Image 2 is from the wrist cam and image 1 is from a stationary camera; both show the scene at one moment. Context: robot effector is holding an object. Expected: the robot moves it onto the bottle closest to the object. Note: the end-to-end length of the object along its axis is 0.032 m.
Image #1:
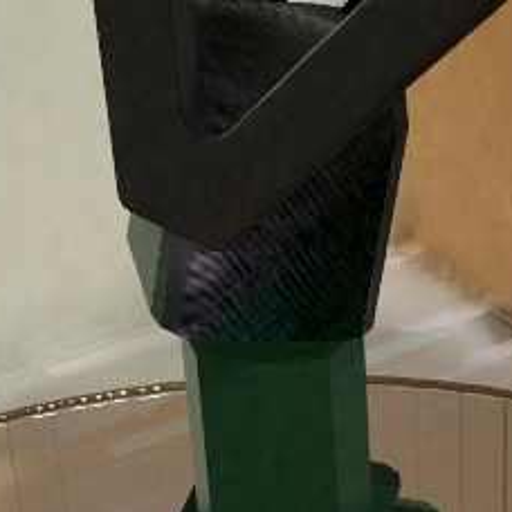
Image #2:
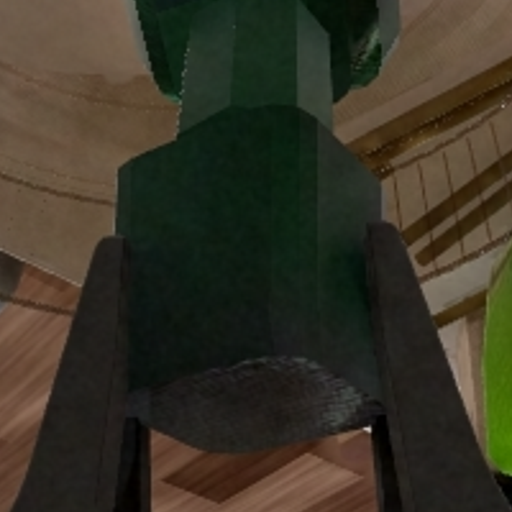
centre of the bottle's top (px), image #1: (271, 323)
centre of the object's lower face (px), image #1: (247, 275)
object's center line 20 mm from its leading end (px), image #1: (270, 138)
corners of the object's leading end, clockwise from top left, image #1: (118, 213), (327, 217), (384, 341), (158, 340)
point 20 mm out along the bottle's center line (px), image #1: (260, 184)
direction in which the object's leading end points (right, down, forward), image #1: [-0.15, 0.83, 0.54]
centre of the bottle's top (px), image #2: (251, 169)
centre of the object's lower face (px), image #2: (252, 187)
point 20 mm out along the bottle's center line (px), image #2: (247, 276)
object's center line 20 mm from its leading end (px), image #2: (252, 321)
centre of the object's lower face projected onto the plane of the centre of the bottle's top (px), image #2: (253, 154)
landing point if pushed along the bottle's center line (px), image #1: (251, 320)
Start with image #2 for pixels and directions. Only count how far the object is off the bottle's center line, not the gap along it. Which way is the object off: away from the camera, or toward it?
toward
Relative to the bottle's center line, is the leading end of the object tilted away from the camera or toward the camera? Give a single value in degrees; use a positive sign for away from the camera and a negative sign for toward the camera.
-12
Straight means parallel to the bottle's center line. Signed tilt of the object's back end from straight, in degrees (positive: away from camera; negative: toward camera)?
+12°
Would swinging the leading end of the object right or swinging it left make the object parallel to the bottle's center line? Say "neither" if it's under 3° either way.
neither
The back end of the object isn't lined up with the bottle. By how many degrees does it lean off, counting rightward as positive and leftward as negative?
+2°
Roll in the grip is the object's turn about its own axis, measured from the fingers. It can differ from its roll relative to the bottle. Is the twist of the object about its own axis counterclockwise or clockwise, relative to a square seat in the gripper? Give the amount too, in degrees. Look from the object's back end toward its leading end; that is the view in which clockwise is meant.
counterclockwise, 31°
